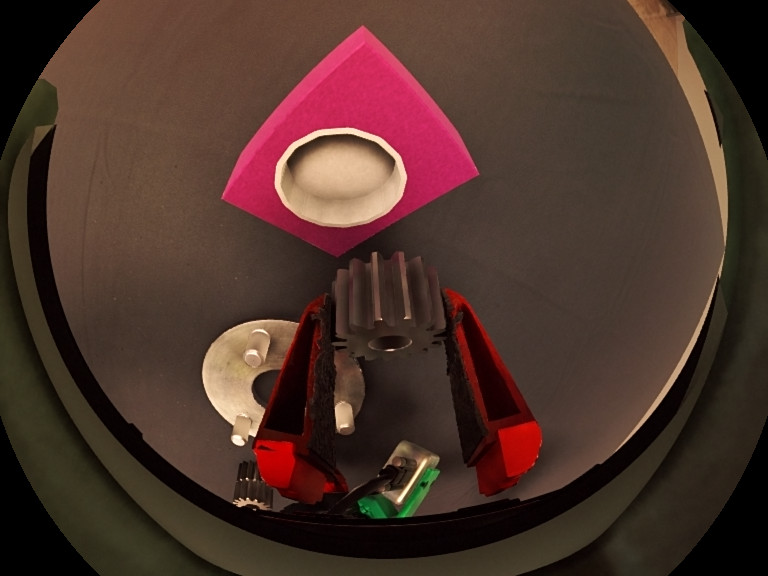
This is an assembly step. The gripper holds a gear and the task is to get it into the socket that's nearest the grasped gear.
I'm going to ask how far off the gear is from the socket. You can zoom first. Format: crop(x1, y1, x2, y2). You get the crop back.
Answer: crop(170, 60, 530, 420)
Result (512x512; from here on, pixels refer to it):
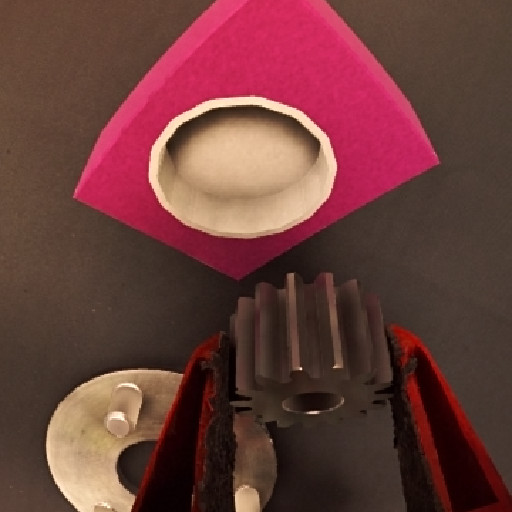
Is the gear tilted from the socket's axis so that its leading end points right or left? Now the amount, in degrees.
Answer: right, 1 degree
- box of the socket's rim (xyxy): [157, 104, 328, 233]
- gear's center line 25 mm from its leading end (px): (312, 402)
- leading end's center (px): (306, 318)
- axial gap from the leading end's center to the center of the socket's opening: 28.4 mm
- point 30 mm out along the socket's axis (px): (239, 267)
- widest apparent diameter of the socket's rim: 172 px
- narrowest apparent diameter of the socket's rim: 128 px
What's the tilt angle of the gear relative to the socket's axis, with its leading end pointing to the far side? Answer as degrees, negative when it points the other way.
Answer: +4
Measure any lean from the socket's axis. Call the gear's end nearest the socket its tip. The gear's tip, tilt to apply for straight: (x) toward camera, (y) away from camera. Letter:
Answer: x
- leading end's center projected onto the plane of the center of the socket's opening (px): (299, 240)
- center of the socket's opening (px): (242, 177)
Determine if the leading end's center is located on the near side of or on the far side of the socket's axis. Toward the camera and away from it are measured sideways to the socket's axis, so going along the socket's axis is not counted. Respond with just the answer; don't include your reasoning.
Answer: far side
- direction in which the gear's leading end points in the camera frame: [-0.06, -0.85, 0.53]
